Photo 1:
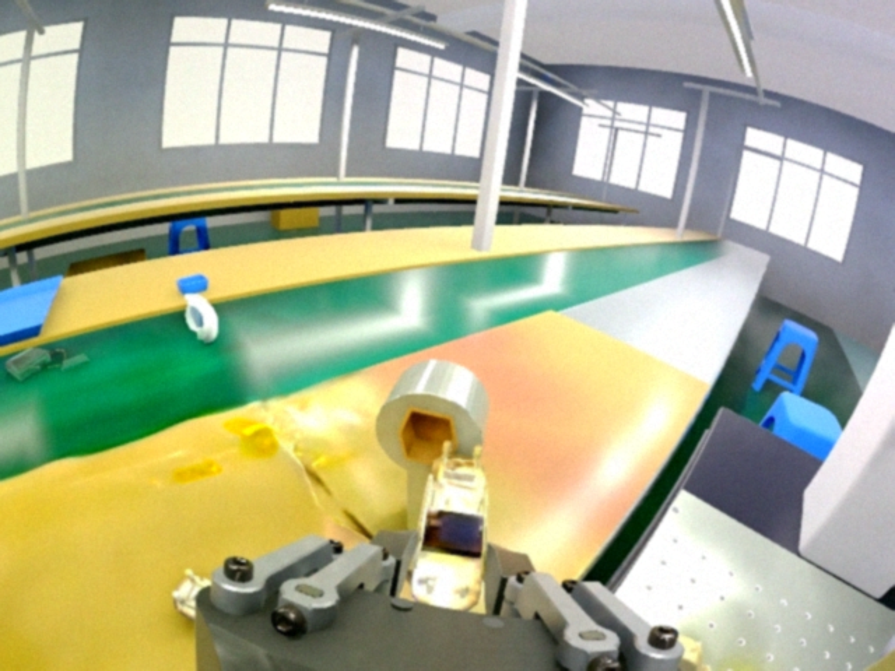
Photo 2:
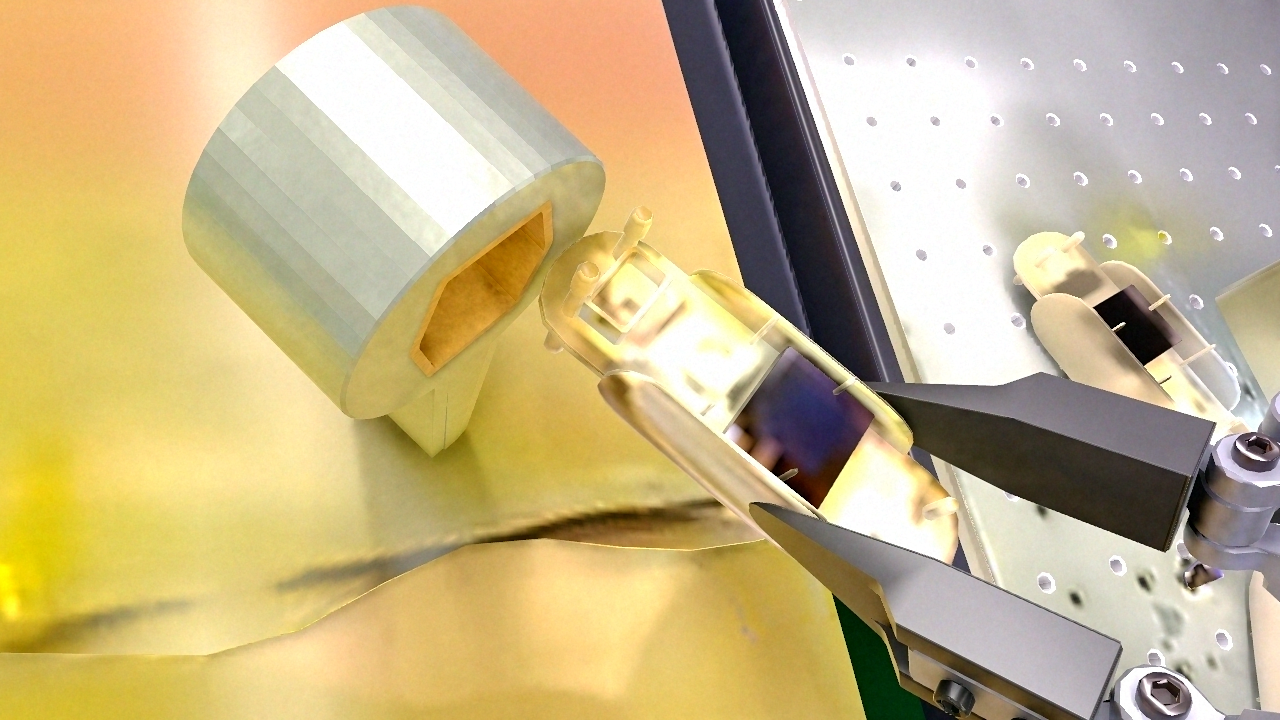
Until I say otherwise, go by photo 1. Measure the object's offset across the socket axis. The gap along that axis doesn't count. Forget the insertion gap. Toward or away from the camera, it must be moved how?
Toward the camera
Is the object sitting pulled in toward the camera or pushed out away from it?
Pushed out away from the camera, 3.8 mm.
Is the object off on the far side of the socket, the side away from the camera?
Yes
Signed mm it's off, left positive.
-19.7 mm
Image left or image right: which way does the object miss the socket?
Image right
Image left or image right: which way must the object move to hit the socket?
Image left
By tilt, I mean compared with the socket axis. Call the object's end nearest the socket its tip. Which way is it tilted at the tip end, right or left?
left
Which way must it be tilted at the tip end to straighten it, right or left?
right
